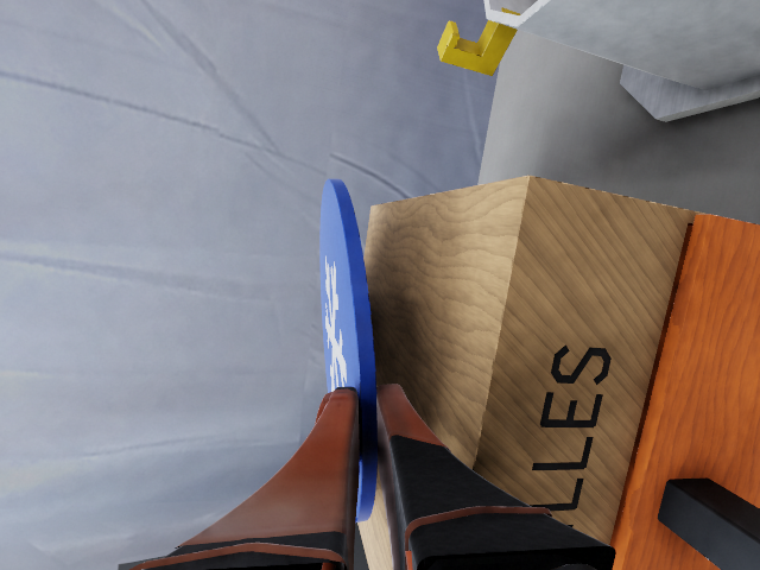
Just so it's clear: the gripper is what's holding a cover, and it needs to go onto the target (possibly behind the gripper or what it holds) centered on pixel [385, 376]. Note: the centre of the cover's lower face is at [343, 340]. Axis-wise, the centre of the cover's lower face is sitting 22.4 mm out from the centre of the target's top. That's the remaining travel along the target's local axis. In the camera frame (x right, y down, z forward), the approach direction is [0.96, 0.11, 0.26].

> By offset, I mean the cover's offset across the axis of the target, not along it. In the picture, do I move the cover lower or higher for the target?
Move it lower in the picture.
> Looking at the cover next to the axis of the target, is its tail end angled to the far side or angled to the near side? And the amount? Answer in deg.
far side, 4.5°
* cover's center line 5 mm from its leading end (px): [333, 341]
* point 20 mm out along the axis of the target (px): [345, 374]
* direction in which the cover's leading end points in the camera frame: [0.97, -0.06, 0.22]
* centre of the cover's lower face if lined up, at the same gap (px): [340, 373]
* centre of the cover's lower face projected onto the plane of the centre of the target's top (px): [388, 343]
